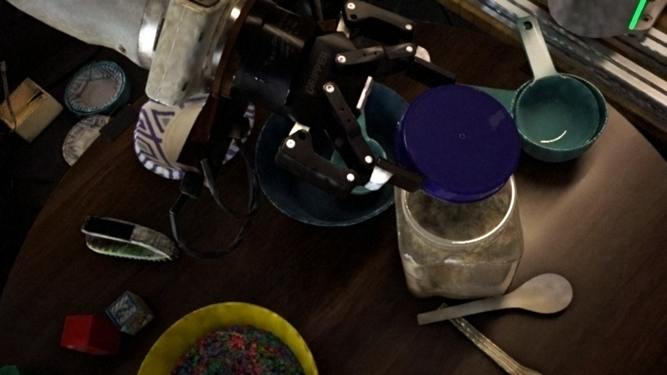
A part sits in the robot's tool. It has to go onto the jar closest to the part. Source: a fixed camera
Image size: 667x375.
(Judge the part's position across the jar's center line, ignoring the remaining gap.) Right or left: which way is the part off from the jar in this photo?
It's off to the left.
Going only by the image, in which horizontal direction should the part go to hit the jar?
Rightward
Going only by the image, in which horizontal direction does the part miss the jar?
Leftward
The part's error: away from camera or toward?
Away from the camera.
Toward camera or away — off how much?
27.9 mm away from the camera.
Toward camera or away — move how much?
27.9 mm toward the camera.
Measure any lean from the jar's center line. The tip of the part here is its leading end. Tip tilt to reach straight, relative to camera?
2° toward the camera.
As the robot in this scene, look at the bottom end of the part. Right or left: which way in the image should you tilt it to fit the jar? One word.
right
